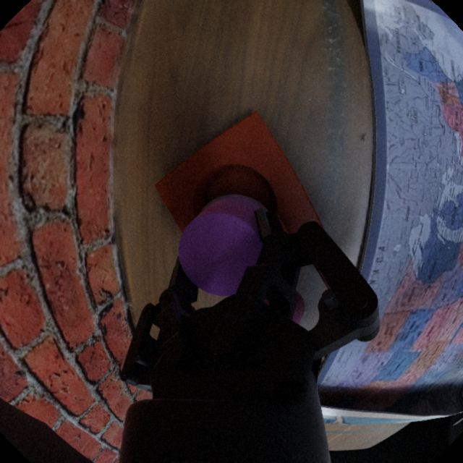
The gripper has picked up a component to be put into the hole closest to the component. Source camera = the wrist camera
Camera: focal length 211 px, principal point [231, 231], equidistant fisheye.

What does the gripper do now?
Tilt the component's back end 4.2° to the left and 4.4° toward the bottom of the picture, pivoting on its leading end. Move the component 3 mm to the left and 25 mm toward the top of the picture. Then guide it straight in.
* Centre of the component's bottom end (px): [234, 236]
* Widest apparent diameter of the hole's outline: 87 px
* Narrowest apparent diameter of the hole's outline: 82 px
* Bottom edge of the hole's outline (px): [232, 249]
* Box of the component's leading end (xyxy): [195, 194, 277, 275]
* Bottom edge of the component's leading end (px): [234, 275]
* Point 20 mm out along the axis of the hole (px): [225, 213]
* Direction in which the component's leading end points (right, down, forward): [0.21, -0.24, 0.95]
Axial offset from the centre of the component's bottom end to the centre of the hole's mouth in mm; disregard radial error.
Unclear at this size: roughly 0 to 18 mm. A closer look would settle it.
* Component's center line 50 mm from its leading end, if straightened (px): [215, 260]
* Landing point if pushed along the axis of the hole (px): [236, 234]
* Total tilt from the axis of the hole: 6.1°
